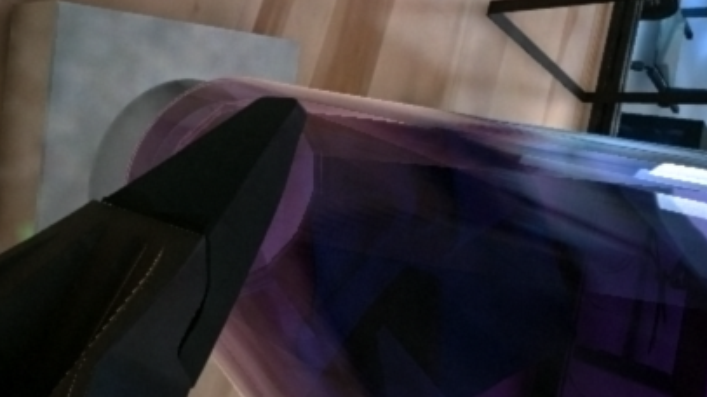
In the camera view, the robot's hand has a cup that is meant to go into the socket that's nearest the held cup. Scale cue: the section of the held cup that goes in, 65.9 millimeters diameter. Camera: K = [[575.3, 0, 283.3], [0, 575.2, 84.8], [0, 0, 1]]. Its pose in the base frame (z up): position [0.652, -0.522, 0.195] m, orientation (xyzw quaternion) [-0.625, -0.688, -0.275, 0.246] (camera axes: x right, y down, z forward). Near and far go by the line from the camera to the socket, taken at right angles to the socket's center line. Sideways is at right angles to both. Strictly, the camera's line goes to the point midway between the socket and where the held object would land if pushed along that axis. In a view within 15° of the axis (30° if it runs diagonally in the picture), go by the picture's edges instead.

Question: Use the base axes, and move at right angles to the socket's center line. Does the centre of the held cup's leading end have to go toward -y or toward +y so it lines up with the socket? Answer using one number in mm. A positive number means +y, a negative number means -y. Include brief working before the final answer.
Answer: Move toward the bottom of the picture ≈ 3.1 mm, along [0.96, -0.29, 0.00]
Move away from the viewer ≈ 7.6 mm, along [0.29, 0.96, 0.00]
y: 3.1 × -0.29 + 7.6 × 0.96 = 6.4 mm
Answer: 6.4
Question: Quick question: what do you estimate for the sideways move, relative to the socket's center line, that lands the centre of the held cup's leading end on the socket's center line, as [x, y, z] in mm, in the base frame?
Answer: [5.2, 6.4, 0.0]
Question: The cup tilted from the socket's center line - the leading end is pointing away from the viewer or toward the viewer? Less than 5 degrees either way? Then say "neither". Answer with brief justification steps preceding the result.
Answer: If it were straight, the cup would be seen about 39° from end-on
It's seen about 38° from end-on
Its back end leans 39 - 38 = 1° toward the viewer, so its leading end points away from the viewer
Answer: neither
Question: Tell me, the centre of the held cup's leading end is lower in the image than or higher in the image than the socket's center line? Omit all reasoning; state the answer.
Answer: higher
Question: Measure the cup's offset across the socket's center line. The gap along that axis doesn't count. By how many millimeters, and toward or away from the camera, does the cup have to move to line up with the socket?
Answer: 7.6 mm away from the camera.
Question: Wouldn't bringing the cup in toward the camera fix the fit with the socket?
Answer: No
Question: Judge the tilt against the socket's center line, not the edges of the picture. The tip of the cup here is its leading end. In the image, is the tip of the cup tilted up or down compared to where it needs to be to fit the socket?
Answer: up
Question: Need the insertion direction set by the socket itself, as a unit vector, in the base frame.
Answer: [0.00, 0.00, -1.00]
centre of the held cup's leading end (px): (222, 180)
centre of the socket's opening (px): (184, 179)
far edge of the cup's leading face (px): (293, 205)
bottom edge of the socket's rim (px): (149, 279)
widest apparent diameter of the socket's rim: 207 px
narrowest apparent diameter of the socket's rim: 165 px
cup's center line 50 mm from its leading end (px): (341, 251)
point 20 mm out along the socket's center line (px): (221, 191)
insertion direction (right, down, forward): [-0.68, -0.07, 0.73]
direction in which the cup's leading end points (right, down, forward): [-0.61, -0.19, 0.77]
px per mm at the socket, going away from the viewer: 2.5
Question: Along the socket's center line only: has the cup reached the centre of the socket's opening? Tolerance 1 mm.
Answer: no
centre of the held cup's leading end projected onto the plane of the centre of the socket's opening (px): (169, 164)
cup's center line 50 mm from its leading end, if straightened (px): (355, 222)
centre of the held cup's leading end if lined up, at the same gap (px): (237, 197)
